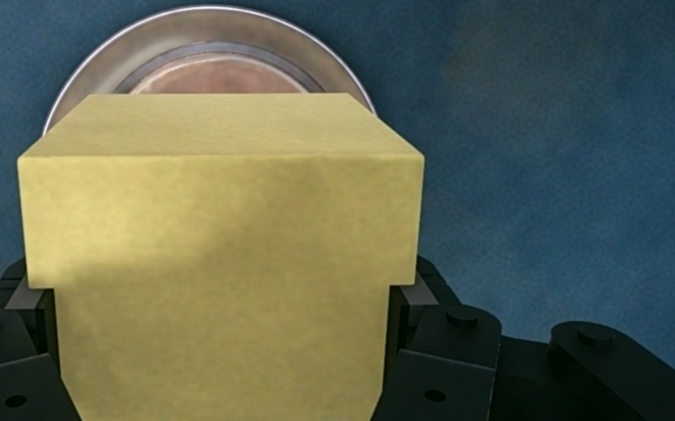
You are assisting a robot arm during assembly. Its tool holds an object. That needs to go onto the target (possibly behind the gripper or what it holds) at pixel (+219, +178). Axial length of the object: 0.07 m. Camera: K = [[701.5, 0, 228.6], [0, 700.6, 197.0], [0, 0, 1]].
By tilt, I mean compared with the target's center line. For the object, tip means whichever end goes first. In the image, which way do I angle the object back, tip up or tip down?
Tip down
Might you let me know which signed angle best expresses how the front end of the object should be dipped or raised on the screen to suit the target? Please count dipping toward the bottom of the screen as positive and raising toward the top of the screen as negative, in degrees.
+14°
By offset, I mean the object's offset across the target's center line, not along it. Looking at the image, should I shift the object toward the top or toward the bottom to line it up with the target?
Shift it toward the top of the image.
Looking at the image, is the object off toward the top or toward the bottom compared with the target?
It's off toward the bottom of the image.
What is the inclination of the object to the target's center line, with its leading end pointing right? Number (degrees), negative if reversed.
-1
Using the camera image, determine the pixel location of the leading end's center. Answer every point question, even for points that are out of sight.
(219, 218)
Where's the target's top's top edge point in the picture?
(219, 39)
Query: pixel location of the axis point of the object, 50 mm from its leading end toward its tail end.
(221, 295)
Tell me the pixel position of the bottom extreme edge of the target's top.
(219, 315)
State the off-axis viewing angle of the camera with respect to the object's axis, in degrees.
19 degrees
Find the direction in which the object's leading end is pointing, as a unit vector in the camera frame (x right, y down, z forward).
[-0.02, -0.29, 0.96]
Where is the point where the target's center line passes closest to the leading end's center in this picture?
(219, 180)
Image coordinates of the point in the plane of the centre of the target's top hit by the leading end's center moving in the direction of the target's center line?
(219, 214)
